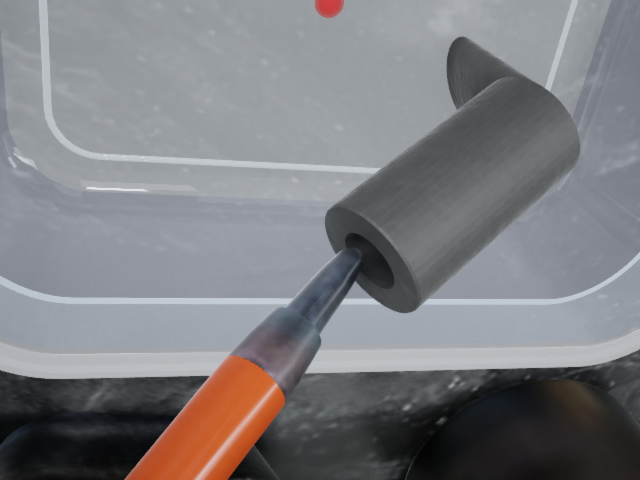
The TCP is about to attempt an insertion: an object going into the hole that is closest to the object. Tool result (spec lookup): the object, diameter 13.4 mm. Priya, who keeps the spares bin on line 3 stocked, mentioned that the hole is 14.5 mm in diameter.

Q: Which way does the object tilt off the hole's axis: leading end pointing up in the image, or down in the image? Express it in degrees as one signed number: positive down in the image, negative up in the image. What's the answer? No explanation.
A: -10

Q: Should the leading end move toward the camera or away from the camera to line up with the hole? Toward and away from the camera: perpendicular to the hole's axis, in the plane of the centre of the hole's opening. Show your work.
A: Leading end at (357, 251), hole at (369, 261)
Gap along the axis ≈ 1.3 mm
Pushed straight in, it lands at (361, 248)
Its miss has a component of 2.8 px toward the camera
Scale that way ≈ 1.9 px/mm
Offset = 2.8 / 1.9 = 1.5 mm
So: Away

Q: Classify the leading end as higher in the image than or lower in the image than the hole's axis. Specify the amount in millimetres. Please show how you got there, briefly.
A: Leading end at (357, 251), hole at (369, 261)
Gap along the axis ≈ 1.3 mm
Pushed straight in, it lands at (361, 248)
Its miss has a component of 14.8 px up in the image
Scale that way ≈ 4.82 px/mm
Offset = 14.8 / 4.82 = 3.1 mm
So: Higher, 3.1 mm

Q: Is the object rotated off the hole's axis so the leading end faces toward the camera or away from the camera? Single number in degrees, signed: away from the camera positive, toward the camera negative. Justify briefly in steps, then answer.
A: If it were straight, the object would be seen about 67° from end-on
It's seen about 54° from end-on
Its rear end leans 67 - 54 = 13° toward the camera, so its leading end points away from the camera
So: 13

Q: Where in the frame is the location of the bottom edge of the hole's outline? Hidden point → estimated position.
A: (391, 288)

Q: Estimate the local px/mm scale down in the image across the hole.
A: 4.8

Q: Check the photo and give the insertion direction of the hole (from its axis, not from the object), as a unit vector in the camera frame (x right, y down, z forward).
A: [0.73, -0.58, 0.36]

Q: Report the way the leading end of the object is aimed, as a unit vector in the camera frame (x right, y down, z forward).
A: [0.53, -0.63, 0.57]

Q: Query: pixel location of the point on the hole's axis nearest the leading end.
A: (364, 264)
